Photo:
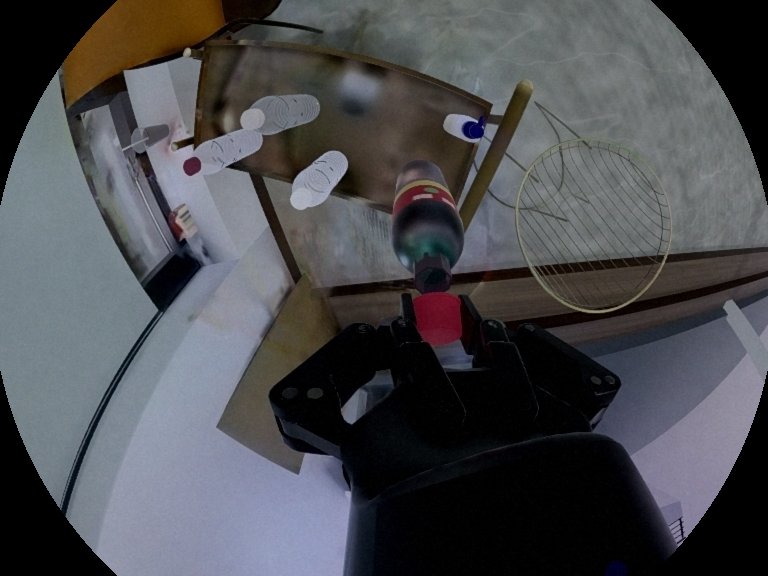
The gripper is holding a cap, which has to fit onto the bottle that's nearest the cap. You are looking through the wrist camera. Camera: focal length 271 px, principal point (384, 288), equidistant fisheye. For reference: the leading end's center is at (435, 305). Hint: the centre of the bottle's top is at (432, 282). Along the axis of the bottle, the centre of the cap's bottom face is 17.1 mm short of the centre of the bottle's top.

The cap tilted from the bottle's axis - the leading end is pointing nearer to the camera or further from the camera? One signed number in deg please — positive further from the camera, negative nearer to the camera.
-18
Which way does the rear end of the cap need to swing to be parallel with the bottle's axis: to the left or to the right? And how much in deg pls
right, 2 degrees
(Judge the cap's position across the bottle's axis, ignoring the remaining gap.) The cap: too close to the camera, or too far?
Too far
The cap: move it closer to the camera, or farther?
Closer
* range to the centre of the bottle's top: 17.7 cm
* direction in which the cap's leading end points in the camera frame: [0.03, -0.84, 0.54]
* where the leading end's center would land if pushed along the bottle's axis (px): (433, 288)
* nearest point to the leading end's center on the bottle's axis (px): (434, 300)
